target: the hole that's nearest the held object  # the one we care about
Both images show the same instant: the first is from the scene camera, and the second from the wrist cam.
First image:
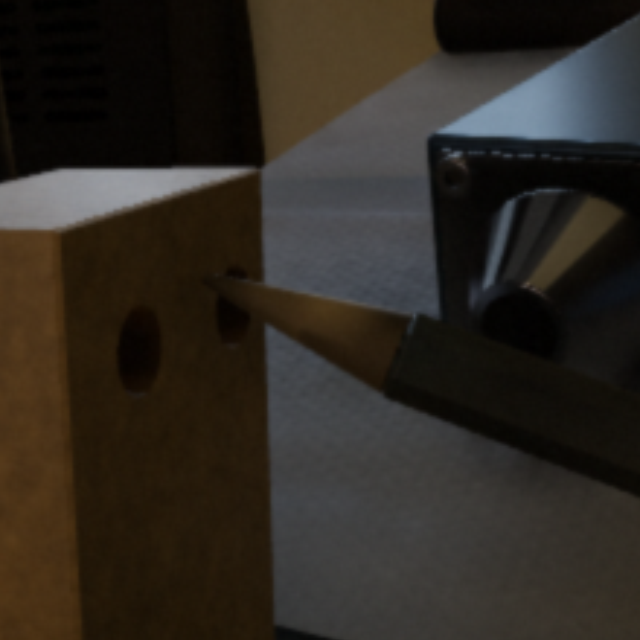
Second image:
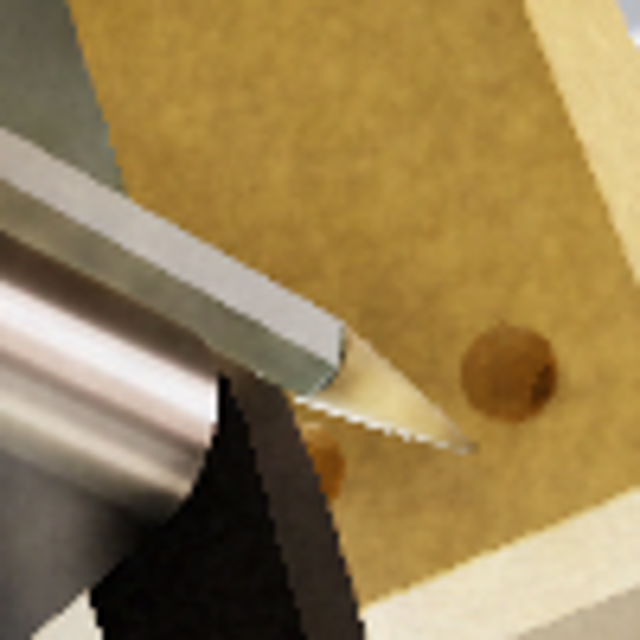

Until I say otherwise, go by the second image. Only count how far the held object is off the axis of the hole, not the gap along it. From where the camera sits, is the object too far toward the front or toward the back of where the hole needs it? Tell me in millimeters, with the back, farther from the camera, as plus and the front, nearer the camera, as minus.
-1.8 mm
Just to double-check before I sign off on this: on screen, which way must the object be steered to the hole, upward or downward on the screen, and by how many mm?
Upward, 6.2 mm
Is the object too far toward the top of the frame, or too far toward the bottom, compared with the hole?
Too far toward the bottom
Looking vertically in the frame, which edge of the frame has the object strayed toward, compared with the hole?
The bottom edge
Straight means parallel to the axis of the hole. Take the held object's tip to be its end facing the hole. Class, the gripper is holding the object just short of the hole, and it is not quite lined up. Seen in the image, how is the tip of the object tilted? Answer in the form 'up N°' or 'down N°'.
down 8°
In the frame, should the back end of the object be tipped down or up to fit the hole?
down
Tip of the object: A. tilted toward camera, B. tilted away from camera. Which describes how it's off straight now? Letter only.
A
